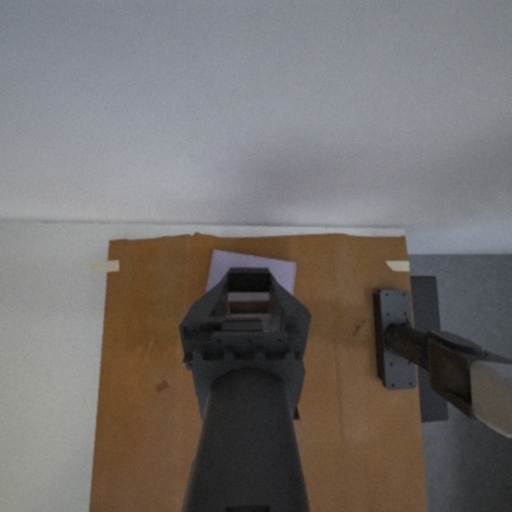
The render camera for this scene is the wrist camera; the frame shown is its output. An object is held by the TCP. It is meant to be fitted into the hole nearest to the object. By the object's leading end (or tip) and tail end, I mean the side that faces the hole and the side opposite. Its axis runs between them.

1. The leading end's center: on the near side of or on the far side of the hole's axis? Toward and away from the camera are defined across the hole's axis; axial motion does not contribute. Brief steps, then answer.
Leading end at (248, 289), hole at (249, 307)
Gap along the axis ≈ 22.9 mm
Pushed straight in, it lands at (248, 304)
Its miss has a component of 2.8 px to the far side
Scale that way ≈ 0.5 px/mm
Offset = 2.8 / 0.5 = 5.6 mm
Answer: Far side

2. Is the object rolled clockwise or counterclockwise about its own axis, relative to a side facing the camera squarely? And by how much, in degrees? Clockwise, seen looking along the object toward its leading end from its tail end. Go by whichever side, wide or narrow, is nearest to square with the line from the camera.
1° counterclockwise

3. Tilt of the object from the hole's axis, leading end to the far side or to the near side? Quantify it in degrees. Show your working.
If it were straight, the object would be seen about 58° from end-on
It's seen about 60° from end-on
Its tail end leans 60 - 58 = 2° to the far side, so its leading end points to the near side
Answer: 2° to the near side
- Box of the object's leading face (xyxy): [227, 285, 269, 293]
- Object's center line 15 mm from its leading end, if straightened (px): (249, 278)
